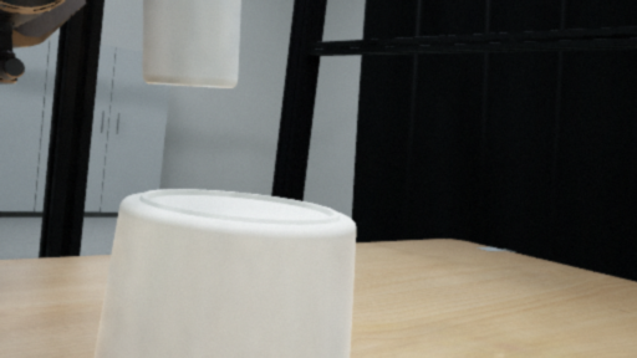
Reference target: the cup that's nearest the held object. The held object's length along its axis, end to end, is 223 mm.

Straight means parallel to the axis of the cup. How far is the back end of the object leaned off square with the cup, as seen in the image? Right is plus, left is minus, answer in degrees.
-4°

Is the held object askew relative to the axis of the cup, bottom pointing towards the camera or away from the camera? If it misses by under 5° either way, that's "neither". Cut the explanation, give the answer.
neither

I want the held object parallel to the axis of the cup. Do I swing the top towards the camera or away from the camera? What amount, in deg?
4° away

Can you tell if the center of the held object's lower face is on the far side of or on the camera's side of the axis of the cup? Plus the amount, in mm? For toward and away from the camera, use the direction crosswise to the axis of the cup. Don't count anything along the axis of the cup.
Can't tell exactly from this view: probably between 10.0 mm to the camera's side and 1.0 mm to the far side. I'd look again from closer, or from another side.

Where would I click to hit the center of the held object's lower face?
(190, 85)

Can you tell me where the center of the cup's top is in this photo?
(241, 208)

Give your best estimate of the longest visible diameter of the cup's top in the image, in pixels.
236

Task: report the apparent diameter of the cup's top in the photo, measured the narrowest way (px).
31

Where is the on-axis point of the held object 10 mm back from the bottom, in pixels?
(191, 46)

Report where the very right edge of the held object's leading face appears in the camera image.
(237, 88)

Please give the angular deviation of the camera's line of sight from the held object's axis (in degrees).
90

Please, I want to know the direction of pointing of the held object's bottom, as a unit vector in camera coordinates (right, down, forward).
[-0.06, 0.99, 0.14]

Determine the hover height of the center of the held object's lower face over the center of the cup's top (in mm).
31.8

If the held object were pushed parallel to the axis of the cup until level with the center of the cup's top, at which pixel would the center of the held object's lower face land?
(178, 206)
